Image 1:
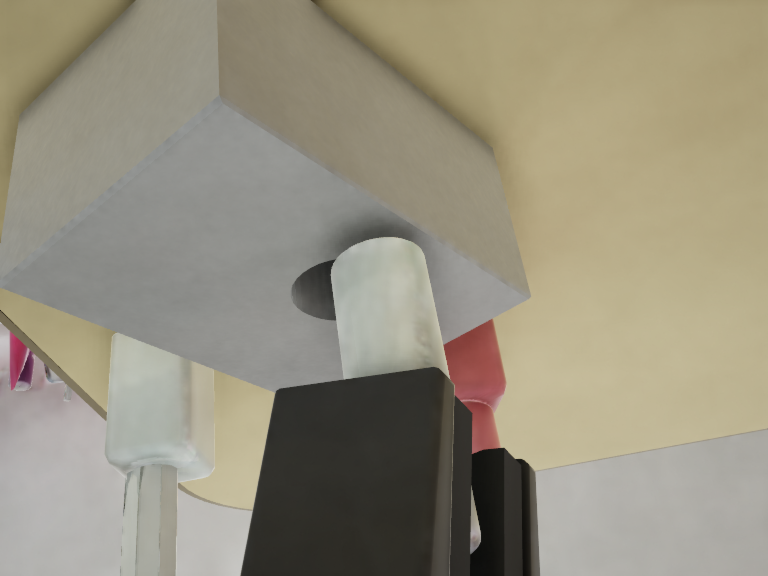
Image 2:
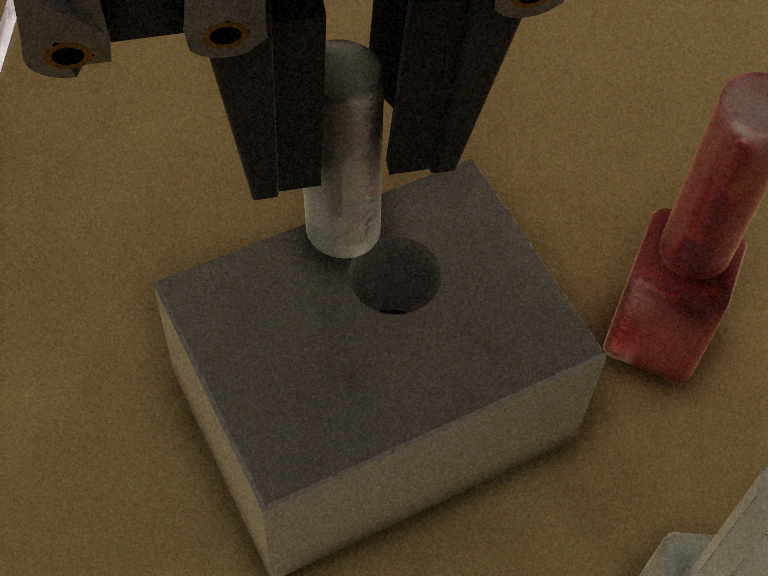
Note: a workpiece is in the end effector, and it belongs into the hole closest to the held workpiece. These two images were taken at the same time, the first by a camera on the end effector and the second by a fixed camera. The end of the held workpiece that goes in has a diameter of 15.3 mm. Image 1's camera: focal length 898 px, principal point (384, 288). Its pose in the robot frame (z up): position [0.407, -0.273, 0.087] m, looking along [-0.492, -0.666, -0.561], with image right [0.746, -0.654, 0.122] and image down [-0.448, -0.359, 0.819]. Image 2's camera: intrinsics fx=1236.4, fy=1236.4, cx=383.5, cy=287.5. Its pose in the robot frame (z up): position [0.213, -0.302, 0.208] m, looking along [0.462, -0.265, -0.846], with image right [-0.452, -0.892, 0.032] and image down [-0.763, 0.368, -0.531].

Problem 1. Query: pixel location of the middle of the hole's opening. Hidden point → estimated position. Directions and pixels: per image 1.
(345, 290)

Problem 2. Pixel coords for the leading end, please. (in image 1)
(376, 259)

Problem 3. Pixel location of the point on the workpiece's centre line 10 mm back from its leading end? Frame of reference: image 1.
(386, 312)

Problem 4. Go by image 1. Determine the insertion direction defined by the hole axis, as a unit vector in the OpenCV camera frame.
[-0.12, -0.82, 0.56]

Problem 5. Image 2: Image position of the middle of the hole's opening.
(395, 274)

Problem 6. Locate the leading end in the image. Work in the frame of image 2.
(343, 232)

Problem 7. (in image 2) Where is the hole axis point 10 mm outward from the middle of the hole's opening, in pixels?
(397, 246)

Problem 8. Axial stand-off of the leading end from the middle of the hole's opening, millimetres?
3.0 mm

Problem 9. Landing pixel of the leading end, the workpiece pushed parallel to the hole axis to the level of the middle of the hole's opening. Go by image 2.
(343, 240)

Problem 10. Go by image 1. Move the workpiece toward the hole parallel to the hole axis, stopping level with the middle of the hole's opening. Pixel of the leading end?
(374, 244)

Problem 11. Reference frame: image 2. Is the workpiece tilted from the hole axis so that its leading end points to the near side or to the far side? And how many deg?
1.6 deg to the near side

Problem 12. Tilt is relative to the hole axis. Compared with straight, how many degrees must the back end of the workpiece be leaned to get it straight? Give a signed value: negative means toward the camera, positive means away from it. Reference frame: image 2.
-1.6°

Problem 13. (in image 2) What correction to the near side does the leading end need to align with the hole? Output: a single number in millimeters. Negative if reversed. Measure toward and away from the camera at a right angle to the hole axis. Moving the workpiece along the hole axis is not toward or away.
7.6

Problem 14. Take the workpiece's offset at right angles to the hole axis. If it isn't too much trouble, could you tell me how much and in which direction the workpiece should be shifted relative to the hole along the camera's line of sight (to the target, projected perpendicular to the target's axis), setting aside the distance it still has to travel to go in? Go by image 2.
7.6 mm toward the camera

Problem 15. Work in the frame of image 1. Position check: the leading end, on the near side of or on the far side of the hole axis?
near side
